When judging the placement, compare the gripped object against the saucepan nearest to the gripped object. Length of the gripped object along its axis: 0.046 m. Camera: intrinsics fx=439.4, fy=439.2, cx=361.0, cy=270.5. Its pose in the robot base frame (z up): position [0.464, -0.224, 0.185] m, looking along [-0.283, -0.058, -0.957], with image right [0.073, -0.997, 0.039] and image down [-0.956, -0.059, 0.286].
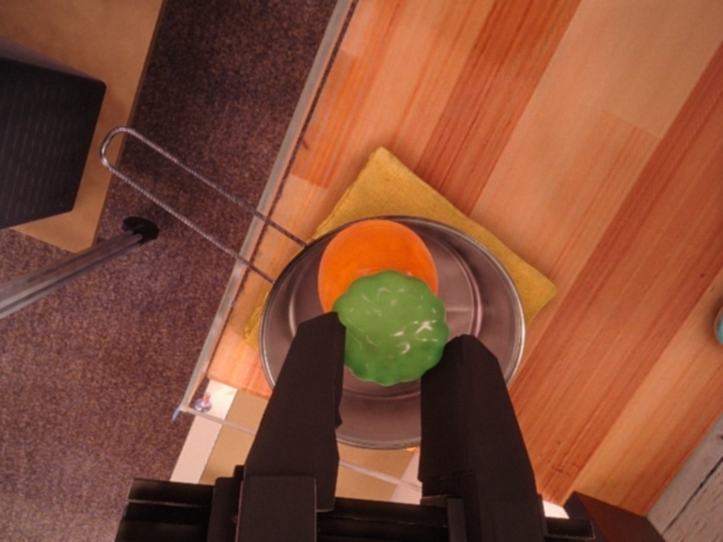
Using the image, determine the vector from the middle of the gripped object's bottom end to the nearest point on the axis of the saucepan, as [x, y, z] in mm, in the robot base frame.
[-29.1, -9.2, 0.0]
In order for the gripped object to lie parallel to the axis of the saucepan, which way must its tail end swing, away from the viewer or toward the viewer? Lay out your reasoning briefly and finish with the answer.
Leading end at (375, 273)
30 mm back along its center line: (384, 316)
If it were straight, that would be at (383, 306)
The difference has a component of 9.7 px away from the viewer
At about 3.48 px/mm, that's 9.7 / 3.48 = 2.8 mm
Its tail end leans asin(2.8 / 30) = 5° that way, so its leading end points toward the viewer
=> toward
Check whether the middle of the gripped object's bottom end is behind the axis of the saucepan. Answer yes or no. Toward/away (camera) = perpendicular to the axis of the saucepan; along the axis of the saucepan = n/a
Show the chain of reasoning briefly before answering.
Leading end at (375, 273), saucepan at (392, 344)
Gap along the axis ≈ 7.9 mm
Pushed straight in, it lands at (374, 267)
Its miss has a component of 79.3 px toward the viewer
Scale that way ≈ 2.6 px/mm
Offset = 79.3 / 2.6 = 30.5 mm
=> no
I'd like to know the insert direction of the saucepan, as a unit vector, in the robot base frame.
[0.00, 0.00, -1.00]
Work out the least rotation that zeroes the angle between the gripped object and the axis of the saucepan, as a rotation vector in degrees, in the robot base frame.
[-1, 5, 0]
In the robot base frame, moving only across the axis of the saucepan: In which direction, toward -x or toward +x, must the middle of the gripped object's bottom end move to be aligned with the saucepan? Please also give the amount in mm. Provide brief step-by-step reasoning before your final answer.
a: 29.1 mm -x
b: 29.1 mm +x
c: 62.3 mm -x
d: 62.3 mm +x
Move to the right ≈ 0.0 mm, along [0.30, -0.95, 0.00]
Move away from the viewer ≈ 30.6 mm, along [-0.95, -0.30, 0.00]
x: 0.0 × 0.3 + 30.6 × -0.95 = -29.1 mm
=> a
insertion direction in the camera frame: [-0.04, -0.29, 0.96]
